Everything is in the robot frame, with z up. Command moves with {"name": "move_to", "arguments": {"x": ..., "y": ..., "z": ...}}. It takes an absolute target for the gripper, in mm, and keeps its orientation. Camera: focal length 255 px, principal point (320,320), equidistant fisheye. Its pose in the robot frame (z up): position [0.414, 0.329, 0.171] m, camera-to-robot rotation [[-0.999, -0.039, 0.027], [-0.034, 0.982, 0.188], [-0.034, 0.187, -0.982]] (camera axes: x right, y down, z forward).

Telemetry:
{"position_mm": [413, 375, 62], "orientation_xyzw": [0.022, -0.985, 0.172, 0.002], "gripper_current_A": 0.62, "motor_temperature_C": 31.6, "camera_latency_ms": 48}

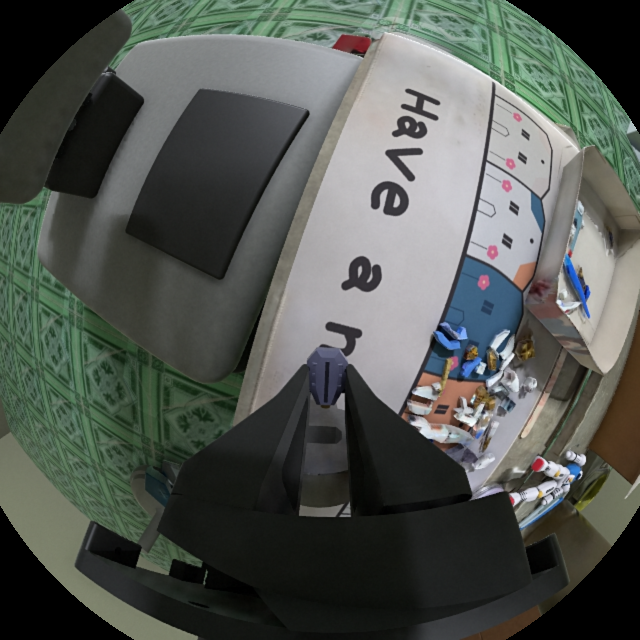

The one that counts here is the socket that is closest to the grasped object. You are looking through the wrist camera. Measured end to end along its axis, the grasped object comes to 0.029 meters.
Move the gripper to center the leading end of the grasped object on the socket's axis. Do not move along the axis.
{"name": "move_to", "arguments": {"x": 415, "y": 375, "z": 59}}

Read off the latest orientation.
[0.022, -0.985, 0.172, 0.002]
